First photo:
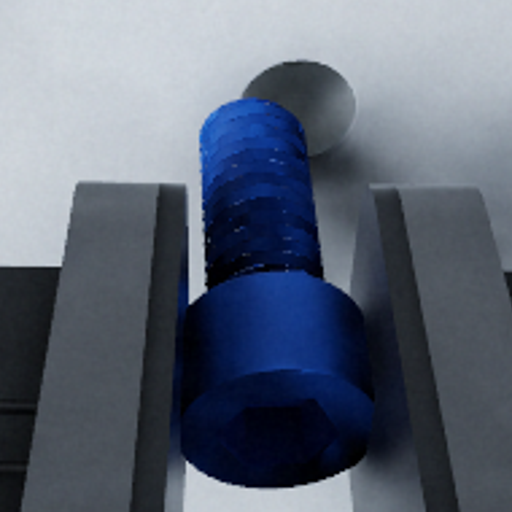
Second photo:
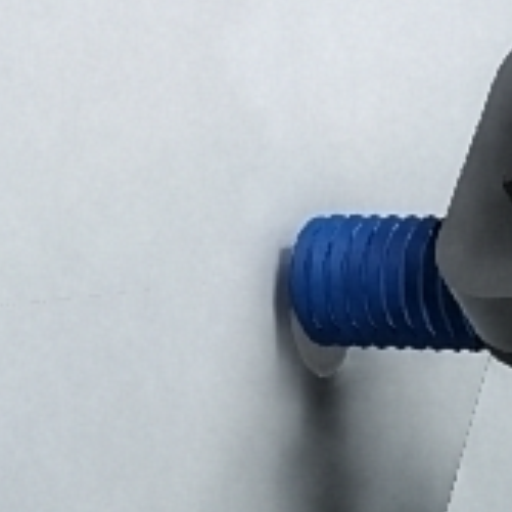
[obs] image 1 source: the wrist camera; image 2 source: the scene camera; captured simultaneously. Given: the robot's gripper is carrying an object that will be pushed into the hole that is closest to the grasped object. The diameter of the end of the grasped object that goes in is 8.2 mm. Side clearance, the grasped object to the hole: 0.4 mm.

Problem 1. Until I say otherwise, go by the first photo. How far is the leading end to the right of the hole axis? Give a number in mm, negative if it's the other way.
-4
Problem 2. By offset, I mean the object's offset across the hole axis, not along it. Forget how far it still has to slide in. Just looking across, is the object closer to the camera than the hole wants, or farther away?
farther away
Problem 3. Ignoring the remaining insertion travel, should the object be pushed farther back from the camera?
No.
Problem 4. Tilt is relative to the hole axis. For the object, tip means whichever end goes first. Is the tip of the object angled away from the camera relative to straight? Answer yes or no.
no
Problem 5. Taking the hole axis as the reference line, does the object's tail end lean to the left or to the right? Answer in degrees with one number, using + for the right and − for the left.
0
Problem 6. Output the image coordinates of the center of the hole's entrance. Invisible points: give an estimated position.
(297, 111)
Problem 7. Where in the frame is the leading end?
(252, 137)
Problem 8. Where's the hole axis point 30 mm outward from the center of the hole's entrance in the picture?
(337, 398)
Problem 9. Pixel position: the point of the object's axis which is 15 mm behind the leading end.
(264, 277)
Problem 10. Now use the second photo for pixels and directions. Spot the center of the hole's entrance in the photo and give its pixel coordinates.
(323, 303)
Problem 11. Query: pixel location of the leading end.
(321, 280)
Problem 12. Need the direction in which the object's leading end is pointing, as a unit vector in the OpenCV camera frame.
[-0.86, 0.01, 0.52]
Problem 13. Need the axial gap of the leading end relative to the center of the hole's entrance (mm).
2
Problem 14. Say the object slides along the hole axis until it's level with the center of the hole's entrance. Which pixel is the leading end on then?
(297, 281)
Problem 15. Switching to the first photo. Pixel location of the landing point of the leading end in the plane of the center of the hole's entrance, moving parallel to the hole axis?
(251, 124)
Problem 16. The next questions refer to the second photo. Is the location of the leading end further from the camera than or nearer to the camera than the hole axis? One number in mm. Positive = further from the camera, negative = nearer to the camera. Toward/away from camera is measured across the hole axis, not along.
-4
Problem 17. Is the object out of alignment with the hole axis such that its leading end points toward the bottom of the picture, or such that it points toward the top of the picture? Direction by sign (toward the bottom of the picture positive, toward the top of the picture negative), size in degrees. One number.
-4
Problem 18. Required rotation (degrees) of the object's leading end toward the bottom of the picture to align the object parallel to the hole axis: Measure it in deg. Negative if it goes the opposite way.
4
